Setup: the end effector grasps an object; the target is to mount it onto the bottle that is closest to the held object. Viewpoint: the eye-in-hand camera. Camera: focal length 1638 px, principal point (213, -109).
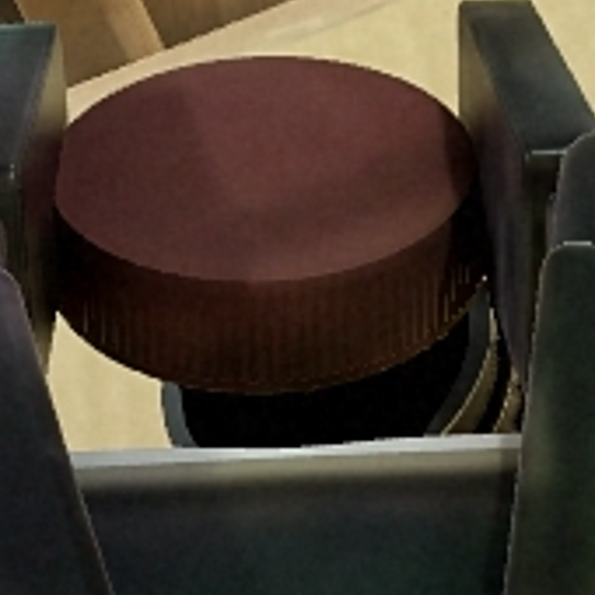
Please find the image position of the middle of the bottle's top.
(320, 347)
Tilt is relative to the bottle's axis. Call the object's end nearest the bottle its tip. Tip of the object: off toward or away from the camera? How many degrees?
Toward, 5°
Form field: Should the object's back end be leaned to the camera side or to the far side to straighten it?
The back end should be leaned 5° to the camera side.
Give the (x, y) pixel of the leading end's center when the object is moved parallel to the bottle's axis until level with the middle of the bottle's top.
(317, 348)
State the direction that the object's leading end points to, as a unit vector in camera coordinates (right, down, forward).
[0.05, 0.93, 0.37]
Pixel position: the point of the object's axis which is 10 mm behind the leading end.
(260, 160)
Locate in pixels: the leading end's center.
(265, 251)
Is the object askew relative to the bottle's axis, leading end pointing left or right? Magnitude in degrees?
Left, 21°
